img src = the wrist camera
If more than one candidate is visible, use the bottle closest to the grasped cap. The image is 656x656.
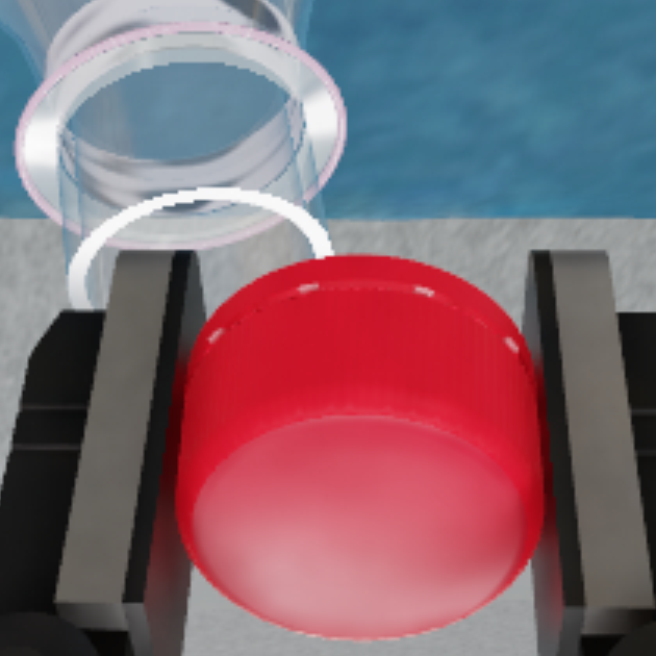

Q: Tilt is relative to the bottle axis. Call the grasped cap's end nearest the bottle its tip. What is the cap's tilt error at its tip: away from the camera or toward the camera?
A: The tip is off by 12.9° away from the camera.
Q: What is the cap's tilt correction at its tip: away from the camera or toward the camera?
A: The tip needs 12.9° toward the camera.
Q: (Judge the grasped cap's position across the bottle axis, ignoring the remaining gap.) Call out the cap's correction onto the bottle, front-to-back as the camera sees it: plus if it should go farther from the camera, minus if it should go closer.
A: -1.1 mm
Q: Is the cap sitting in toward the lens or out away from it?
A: out
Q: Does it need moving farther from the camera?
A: No.
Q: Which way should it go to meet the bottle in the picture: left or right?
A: Left
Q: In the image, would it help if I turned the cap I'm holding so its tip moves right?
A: No
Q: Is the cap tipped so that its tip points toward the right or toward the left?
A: Its tip points toward the right.
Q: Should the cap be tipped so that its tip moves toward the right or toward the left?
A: Its tip should move toward the left.
